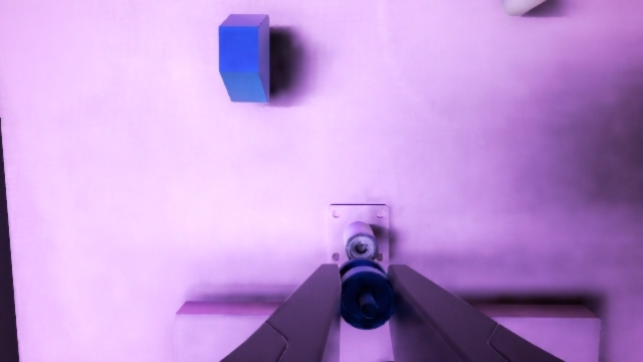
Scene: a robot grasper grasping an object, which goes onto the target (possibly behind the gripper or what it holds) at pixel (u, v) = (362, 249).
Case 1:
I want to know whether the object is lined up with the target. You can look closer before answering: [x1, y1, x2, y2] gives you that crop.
[270, 190, 440, 360]
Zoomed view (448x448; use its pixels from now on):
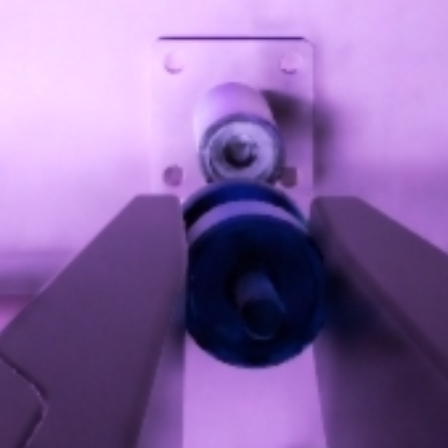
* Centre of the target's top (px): (242, 157)
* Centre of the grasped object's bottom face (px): (238, 249)
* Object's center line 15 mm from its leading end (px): (254, 293)
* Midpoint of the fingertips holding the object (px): (228, 252)
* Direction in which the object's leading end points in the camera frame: [0.00, -0.01, 1.00]
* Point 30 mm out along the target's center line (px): (272, 271)
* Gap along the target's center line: 2.5 mm
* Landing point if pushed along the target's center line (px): (236, 240)
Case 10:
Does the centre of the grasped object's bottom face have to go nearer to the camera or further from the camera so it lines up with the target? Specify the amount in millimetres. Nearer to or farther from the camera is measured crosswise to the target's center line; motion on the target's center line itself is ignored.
7.9 mm nearer
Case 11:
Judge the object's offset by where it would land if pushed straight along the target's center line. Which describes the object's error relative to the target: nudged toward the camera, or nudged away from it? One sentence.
It's nudged away from the camera.
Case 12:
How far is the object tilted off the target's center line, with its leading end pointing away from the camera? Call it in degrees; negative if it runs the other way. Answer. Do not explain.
6
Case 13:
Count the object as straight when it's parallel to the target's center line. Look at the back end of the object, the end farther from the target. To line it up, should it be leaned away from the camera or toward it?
Away
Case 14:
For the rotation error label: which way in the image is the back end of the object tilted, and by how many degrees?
Right, 2°
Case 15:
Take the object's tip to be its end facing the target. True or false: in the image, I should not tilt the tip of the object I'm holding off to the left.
True
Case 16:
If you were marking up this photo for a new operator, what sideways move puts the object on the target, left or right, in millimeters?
Right, 2.2 mm
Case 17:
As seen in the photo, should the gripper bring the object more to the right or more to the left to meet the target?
It should bring it more to the right.
